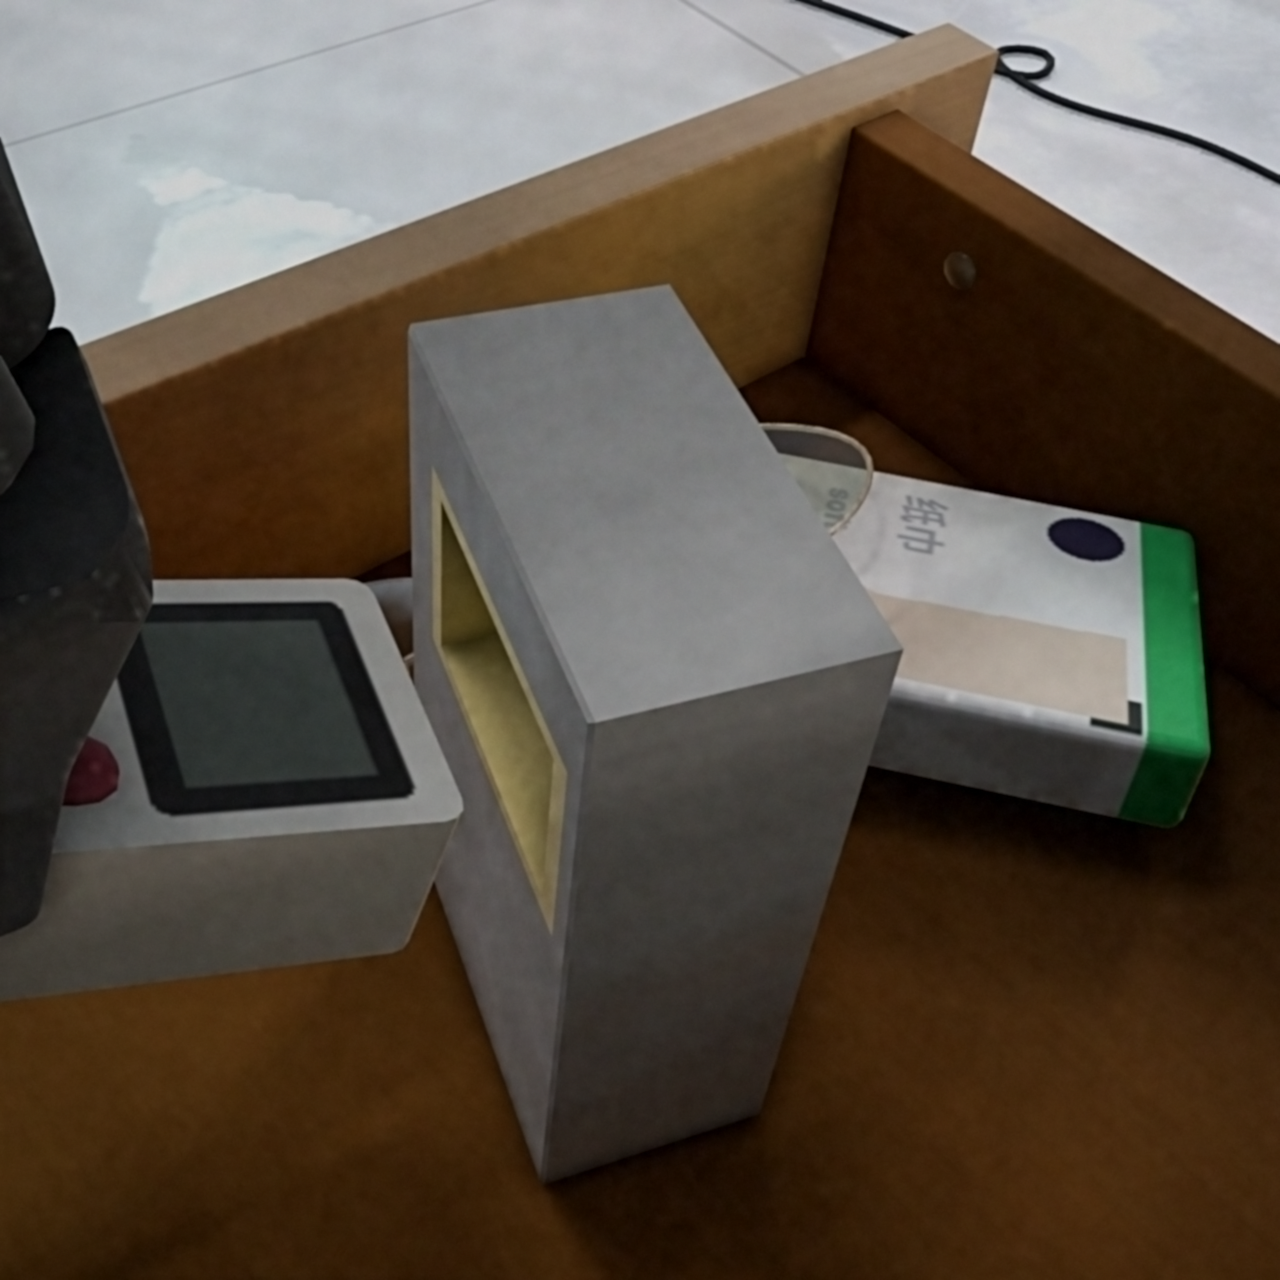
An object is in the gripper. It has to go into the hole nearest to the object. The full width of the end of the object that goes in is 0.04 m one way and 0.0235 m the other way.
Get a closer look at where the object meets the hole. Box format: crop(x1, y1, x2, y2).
crop(0, 330, 750, 1080)
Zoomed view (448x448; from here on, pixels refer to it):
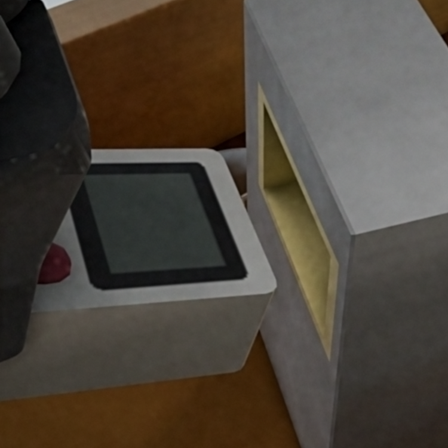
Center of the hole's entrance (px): x=293, y=218
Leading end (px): x=233, y=256
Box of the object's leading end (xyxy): [194, 149, 280, 368]
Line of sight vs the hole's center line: 78°
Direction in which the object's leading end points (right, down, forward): [0.86, -0.02, 0.52]
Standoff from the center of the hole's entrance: 14.5 mm
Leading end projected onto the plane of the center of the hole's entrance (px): x=301, y=240
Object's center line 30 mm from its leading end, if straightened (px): x=83, y=291
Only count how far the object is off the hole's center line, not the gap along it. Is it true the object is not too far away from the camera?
Yes
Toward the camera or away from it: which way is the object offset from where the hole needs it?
Toward
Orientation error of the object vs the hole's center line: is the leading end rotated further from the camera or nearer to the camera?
Further
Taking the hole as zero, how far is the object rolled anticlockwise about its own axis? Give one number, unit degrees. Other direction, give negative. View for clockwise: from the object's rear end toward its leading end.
+1
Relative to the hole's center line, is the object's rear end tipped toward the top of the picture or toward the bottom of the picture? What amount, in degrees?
Up, 9°
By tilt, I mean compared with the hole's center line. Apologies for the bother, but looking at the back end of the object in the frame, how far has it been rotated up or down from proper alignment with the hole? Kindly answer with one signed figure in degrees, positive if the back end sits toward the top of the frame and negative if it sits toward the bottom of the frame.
+9°
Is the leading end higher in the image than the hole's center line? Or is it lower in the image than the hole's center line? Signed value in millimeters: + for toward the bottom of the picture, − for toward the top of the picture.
+4.8
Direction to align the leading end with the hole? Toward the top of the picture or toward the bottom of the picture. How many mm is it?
Up, 4.8 mm
